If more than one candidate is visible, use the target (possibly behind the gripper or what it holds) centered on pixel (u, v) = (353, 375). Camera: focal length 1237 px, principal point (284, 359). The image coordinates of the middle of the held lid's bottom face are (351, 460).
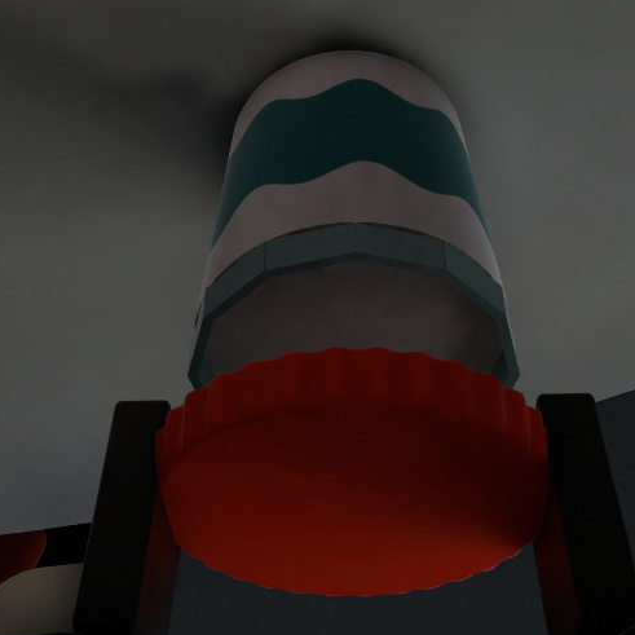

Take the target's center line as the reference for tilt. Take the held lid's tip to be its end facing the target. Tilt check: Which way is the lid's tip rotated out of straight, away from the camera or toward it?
The tip is rotated 7° toward the camera.
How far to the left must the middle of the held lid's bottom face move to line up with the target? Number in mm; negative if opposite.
-0.5
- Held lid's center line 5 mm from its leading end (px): (352, 493)
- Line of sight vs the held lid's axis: 59°
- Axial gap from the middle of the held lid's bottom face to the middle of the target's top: 14.7 mm
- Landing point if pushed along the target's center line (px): (349, 377)
